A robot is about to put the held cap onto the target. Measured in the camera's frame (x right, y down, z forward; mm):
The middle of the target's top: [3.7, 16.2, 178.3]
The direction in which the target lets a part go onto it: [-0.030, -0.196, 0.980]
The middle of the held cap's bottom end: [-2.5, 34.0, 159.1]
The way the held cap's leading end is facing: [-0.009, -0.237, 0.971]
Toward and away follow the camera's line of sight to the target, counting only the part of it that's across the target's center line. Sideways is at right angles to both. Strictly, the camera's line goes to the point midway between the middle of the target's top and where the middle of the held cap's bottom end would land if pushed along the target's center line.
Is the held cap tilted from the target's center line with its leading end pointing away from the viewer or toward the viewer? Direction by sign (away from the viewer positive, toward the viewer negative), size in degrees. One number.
-2

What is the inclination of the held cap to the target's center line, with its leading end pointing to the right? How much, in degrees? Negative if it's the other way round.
+1

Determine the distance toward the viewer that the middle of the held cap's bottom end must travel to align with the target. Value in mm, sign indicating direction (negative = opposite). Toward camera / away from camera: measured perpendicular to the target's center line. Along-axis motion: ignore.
+13

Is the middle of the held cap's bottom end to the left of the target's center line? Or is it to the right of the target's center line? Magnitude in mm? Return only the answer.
Left, 8 mm
